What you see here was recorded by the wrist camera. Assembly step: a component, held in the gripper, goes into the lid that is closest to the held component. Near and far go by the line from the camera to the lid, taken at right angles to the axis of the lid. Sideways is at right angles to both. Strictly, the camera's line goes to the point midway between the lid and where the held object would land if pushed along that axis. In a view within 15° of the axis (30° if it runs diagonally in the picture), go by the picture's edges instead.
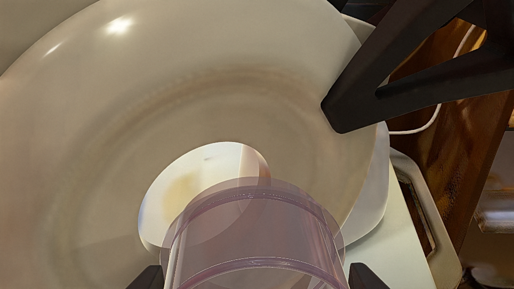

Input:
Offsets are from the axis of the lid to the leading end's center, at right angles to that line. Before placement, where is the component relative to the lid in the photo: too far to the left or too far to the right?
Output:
It's too far to the right.

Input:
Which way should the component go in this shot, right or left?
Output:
It should go left.

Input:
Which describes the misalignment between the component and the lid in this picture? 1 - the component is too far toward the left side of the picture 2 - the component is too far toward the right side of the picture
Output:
2

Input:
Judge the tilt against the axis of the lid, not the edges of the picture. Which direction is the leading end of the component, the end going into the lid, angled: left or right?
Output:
right

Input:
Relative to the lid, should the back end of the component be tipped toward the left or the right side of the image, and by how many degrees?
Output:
Toward the right side, 23 degrees

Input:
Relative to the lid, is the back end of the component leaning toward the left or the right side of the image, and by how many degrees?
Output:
Toward the left side, 23 degrees

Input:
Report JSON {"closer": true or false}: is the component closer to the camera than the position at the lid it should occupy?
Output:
{"closer": true}

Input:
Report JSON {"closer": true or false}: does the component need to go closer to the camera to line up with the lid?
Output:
{"closer": false}

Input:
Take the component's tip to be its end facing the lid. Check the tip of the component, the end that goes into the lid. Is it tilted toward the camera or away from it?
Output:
Away from it

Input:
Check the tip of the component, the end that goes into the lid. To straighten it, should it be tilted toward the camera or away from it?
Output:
Toward the camera
